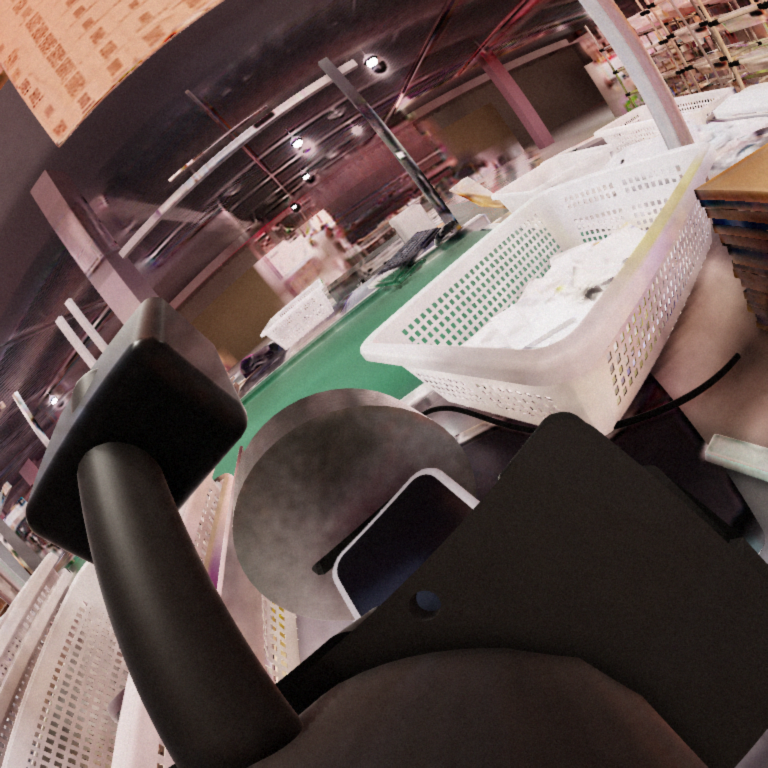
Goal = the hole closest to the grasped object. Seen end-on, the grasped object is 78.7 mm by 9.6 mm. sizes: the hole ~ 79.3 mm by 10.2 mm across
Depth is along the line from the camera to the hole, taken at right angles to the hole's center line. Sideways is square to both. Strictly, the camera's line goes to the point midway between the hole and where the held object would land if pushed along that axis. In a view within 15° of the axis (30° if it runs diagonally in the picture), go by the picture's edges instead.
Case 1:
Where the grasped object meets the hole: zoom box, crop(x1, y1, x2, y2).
crop(220, 350, 500, 630)
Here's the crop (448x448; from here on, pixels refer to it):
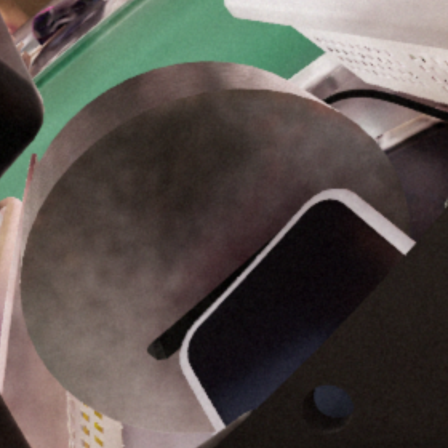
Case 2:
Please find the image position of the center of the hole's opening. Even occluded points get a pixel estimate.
[231, 289]
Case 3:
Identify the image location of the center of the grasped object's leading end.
[254, 269]
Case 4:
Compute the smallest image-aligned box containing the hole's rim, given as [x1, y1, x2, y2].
[148, 210, 317, 359]
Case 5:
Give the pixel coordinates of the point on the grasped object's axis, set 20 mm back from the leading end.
[284, 305]
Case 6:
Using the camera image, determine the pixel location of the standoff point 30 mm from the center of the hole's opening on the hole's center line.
[259, 337]
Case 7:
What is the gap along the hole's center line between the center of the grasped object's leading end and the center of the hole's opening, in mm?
18 mm
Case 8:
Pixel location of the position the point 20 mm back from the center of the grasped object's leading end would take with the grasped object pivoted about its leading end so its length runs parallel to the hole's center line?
[276, 301]
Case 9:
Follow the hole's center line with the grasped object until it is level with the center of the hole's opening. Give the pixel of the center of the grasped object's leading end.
[238, 243]
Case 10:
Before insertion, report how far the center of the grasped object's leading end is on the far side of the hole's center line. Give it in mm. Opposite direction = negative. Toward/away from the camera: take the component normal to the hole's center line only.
-16
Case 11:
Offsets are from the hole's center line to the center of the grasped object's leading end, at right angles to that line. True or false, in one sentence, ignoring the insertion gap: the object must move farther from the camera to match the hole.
True, it must move farther from the camera.
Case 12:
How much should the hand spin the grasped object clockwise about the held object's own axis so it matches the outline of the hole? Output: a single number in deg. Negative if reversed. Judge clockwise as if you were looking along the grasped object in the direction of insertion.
6
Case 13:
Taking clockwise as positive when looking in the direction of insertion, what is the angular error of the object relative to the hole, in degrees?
-6°
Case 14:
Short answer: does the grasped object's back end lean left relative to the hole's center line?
no
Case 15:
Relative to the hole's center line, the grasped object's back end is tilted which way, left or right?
right
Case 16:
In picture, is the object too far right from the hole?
Yes
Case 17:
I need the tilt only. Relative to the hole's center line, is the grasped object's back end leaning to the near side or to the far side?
far side
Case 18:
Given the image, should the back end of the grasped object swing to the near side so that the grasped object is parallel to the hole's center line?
yes
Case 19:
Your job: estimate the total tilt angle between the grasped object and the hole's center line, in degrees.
10 degrees
